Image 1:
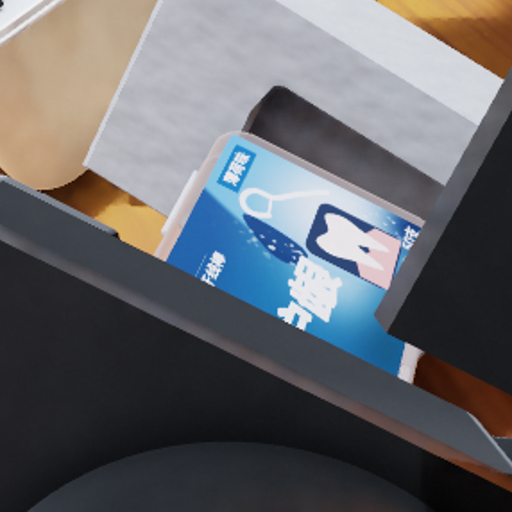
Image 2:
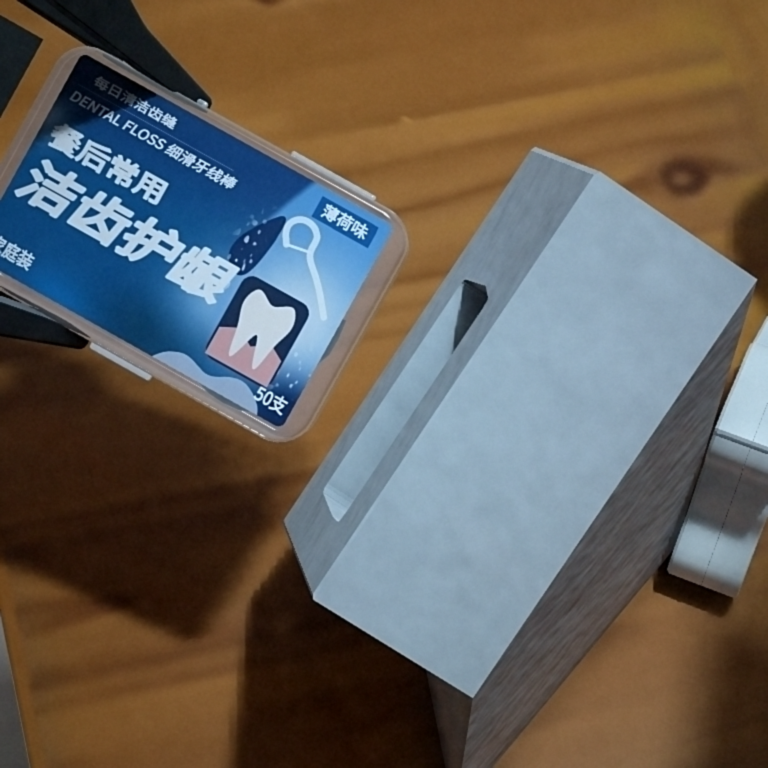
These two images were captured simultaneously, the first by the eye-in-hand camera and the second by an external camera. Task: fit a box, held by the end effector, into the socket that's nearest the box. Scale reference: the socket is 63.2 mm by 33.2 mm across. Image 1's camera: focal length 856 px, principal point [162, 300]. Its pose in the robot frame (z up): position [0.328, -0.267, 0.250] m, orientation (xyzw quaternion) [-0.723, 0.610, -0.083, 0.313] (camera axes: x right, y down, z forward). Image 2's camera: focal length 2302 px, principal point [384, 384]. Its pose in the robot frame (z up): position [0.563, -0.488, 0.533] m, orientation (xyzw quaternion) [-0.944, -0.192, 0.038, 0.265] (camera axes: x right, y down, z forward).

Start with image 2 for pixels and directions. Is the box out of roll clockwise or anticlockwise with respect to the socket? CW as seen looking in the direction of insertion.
anticlockwise
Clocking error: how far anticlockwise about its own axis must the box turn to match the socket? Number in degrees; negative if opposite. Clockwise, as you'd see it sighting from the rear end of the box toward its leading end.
-3
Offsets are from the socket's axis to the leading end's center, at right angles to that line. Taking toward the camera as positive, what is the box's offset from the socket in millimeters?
-0.8 mm
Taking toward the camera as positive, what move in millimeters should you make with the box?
0.8 mm
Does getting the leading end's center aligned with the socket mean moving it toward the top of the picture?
no
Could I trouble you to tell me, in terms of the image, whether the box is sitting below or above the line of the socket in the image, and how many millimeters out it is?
Above, 5.2 mm
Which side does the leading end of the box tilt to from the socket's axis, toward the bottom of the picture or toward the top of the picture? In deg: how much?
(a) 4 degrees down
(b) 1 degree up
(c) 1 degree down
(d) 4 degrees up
d
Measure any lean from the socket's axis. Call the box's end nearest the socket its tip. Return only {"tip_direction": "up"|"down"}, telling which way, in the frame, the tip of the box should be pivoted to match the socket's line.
{"tip_direction": "down"}
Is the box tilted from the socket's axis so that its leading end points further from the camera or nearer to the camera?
nearer
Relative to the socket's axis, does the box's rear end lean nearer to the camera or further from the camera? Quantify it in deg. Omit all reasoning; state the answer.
14 degrees further
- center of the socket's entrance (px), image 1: [341, 193]
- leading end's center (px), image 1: [311, 211]
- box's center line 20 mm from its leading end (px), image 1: [291, 266]
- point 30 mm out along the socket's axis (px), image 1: [320, 245]
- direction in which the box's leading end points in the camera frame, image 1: [0.34, -0.71, 0.62]
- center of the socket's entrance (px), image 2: [404, 395]
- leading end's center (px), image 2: [360, 340]
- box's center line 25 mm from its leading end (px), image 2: [265, 289]
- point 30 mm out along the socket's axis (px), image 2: [296, 326]
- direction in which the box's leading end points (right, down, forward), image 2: [0.88, 0.48, -0.04]
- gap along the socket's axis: 15.5 mm
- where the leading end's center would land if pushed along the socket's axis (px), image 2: [415, 376]
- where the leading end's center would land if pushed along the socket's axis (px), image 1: [322, 186]
